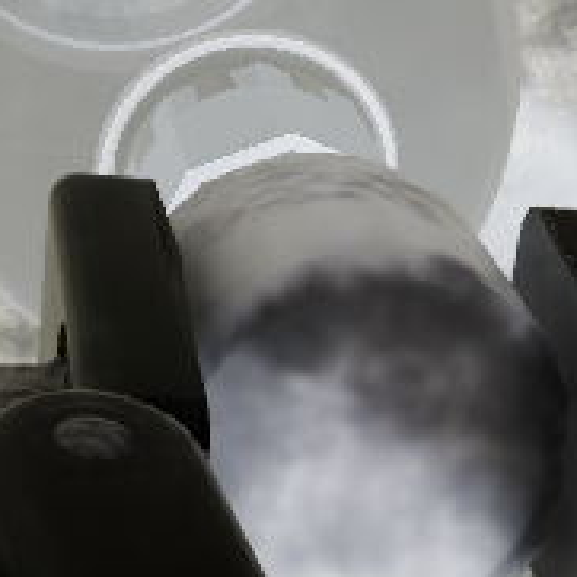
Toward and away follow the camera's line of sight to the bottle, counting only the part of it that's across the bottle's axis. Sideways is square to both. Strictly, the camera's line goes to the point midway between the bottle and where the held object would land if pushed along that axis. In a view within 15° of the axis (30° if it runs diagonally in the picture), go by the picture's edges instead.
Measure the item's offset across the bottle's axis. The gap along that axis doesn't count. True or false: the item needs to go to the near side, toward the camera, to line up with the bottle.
False
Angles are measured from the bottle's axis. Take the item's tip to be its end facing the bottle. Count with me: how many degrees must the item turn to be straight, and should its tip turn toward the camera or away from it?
3 degrees, toward the camera.
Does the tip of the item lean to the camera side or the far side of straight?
It leans to the far side, by 3°.
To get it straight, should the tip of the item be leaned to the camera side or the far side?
Lean it 3° to the camera side.
